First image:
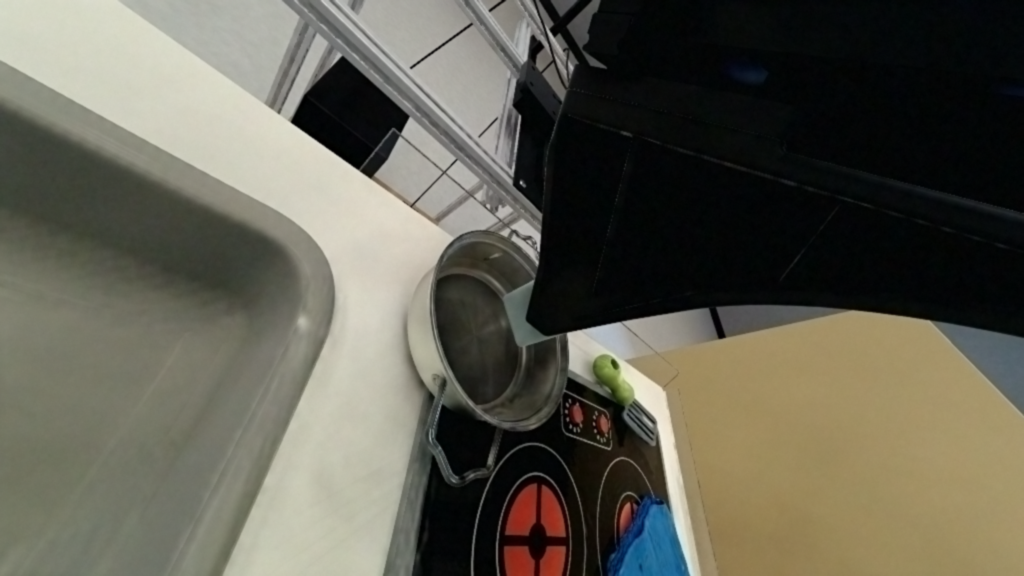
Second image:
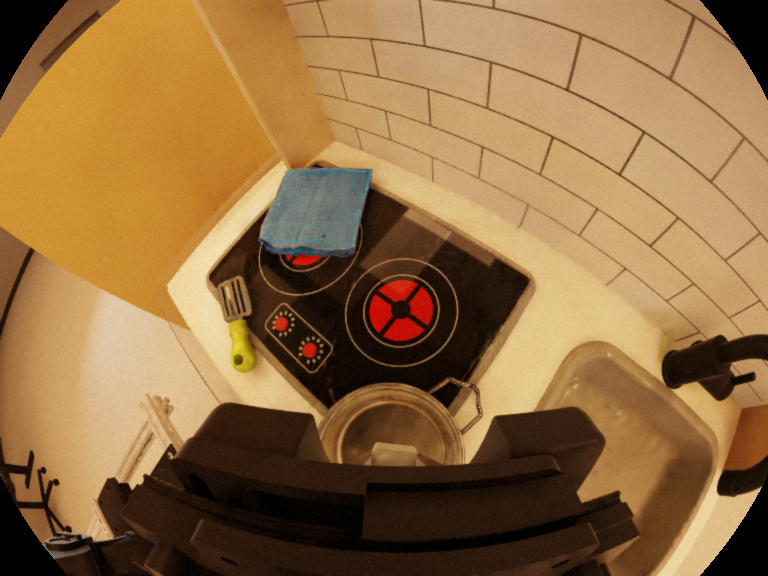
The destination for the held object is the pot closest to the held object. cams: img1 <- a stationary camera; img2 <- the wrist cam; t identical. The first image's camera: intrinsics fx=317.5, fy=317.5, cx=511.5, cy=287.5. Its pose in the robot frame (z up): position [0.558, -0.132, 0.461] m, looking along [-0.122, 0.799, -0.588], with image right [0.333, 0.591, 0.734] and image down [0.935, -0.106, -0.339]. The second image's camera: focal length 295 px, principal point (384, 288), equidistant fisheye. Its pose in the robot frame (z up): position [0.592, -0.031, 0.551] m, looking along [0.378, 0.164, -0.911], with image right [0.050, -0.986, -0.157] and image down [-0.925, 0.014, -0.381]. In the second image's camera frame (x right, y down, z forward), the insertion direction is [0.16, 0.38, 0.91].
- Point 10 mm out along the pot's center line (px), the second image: (382, 462)
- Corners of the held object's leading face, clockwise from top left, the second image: (375, 441), (415, 445), (411, 483), (370, 479)
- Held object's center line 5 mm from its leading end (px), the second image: (393, 464)
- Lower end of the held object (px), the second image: (393, 463)
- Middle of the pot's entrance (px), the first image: (513, 321)
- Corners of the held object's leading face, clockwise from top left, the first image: (499, 296), (533, 291), (549, 338), (516, 349)
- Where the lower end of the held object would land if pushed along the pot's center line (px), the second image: (395, 459)
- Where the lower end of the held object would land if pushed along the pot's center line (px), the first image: (506, 325)
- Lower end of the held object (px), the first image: (525, 318)
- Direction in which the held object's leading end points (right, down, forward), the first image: [-0.65, 0.35, 0.67]
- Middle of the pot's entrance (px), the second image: (385, 459)
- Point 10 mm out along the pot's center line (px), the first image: (528, 316)

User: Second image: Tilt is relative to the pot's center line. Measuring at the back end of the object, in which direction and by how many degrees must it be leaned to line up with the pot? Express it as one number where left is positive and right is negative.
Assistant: +7°
